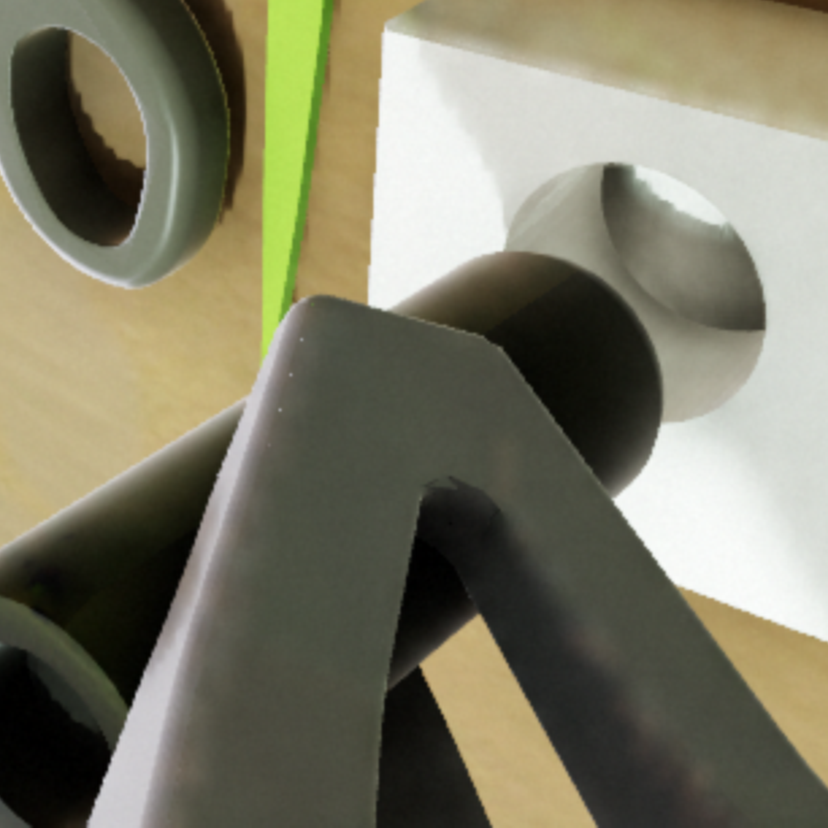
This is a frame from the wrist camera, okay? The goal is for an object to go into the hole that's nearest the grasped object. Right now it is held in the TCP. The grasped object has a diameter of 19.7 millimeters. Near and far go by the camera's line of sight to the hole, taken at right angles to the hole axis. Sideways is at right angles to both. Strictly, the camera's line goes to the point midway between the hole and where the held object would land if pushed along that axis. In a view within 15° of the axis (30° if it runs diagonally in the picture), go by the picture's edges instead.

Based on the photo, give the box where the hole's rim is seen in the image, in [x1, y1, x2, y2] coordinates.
[501, 163, 766, 423]
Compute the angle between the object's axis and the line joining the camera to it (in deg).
38.7°
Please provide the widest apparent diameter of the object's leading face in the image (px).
269 px
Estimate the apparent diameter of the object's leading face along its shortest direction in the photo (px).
209 px
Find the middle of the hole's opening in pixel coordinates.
(628, 295)
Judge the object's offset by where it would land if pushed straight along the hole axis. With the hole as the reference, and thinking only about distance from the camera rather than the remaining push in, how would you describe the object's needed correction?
Closer to the camera
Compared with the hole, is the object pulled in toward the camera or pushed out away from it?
Pushed out
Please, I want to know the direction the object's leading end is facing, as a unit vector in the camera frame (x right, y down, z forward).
[0.64, -0.34, 0.69]
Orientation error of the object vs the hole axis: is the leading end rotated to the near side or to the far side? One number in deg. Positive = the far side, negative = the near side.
-1.0
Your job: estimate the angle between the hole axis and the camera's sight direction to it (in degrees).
34.5°
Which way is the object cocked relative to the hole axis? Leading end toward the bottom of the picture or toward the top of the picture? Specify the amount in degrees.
Down, 3.9°
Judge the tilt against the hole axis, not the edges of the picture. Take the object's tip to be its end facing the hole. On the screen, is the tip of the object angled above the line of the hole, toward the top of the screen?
No
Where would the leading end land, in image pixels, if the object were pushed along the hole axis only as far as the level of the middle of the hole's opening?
(616, 309)
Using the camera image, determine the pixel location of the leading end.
(549, 370)
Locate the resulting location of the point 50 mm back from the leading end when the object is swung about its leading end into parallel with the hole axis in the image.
(134, 747)
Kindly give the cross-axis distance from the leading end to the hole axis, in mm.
1.7 mm
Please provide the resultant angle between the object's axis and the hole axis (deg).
4.0°
